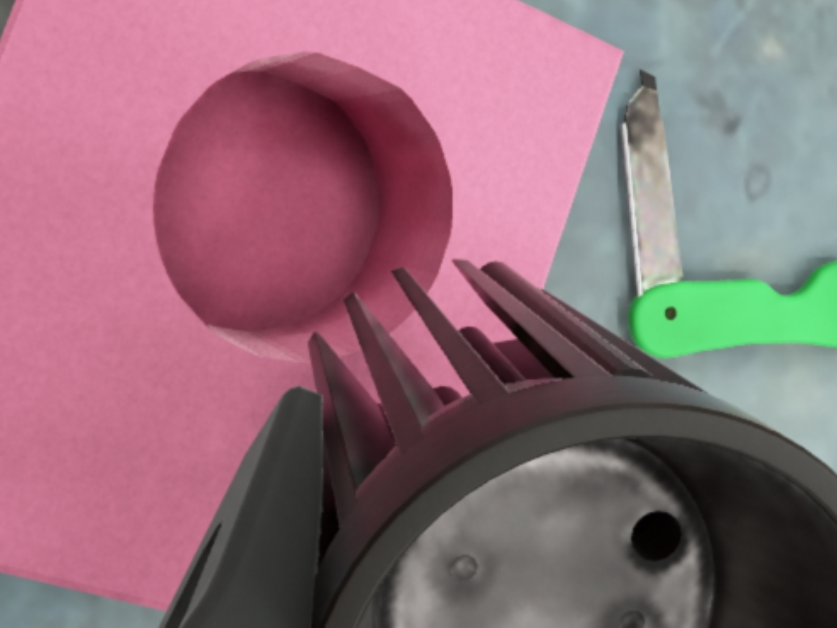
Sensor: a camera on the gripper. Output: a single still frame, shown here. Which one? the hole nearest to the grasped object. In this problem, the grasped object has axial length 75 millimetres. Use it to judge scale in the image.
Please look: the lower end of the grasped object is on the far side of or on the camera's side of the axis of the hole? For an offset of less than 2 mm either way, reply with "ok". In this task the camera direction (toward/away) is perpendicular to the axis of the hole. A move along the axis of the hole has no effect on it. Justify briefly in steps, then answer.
Leading end at (441, 408), hole at (310, 207)
Gap along the axis ≈ 20.4 mm
Pushed straight in, it lands at (391, 382)
Its miss has a component of 133.1 px away from the camera
Scale that way ≈ 6.14 px/mm
Offset = 133.1 / 6.14 = 21.7 mm
Answer: Far side
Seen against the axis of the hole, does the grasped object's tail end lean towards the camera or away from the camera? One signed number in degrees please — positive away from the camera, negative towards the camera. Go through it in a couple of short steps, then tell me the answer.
Leading end at (441, 408)
50 mm back along its center line: (534, 568)
If it were straight, that would be at (633, 506)
The difference has a component of 67.3 px towards the camera
At about 8.72 px/mm, that's 67.3 / 8.72 = 7.7 mm
Its tail end leans asin(7.7 / 50) = 9° that way, so its leading end points away from the camera
Answer: -9
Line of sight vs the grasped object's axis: 21°
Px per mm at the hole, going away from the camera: 6.4
